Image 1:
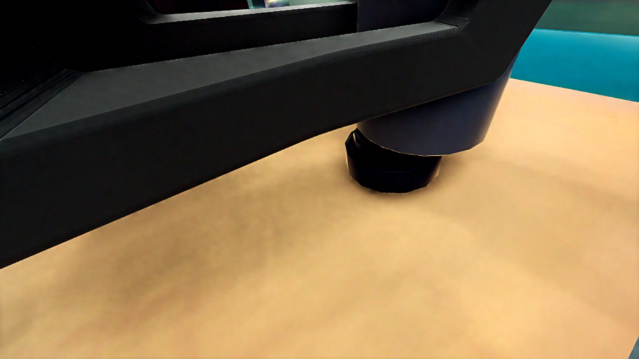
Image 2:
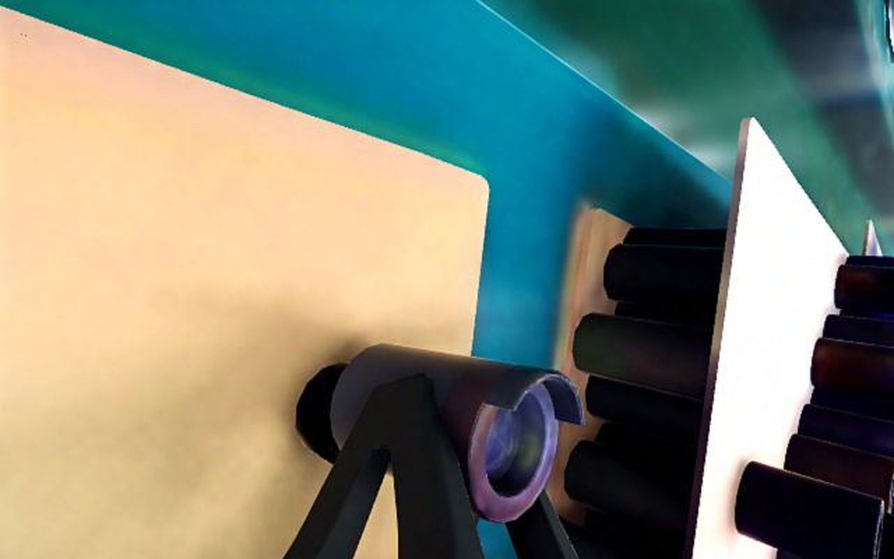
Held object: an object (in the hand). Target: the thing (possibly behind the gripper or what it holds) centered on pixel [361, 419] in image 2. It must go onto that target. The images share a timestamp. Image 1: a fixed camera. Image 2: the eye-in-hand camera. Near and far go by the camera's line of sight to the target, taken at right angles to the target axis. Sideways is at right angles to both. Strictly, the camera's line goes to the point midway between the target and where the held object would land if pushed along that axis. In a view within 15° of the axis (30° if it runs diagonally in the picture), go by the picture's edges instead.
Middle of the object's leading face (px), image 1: (417, 122)
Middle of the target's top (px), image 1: (392, 130)
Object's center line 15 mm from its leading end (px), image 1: (429, 58)
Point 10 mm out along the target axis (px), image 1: (395, 92)
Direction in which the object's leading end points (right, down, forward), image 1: [0.07, 0.77, 0.64]
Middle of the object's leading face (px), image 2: (379, 402)
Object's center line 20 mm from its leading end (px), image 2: (435, 418)
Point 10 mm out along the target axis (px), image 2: (386, 431)
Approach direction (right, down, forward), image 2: [-0.71, -0.08, 0.70]
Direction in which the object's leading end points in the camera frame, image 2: [-0.73, -0.02, 0.69]
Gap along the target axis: 2 mm
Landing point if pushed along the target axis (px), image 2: (375, 400)
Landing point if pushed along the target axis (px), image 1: (416, 128)

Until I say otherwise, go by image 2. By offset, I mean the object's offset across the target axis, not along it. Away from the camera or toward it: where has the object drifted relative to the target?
Away from it

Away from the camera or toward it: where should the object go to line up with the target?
Toward it

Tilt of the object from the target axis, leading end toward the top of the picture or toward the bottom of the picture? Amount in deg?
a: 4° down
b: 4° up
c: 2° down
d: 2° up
a

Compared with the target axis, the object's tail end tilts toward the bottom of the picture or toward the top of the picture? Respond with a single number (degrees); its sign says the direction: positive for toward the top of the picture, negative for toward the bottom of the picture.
+4

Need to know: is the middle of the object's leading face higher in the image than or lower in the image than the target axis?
Higher

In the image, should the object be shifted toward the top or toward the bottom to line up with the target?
Toward the bottom

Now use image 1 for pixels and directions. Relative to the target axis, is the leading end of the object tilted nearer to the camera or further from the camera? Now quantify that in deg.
2° nearer
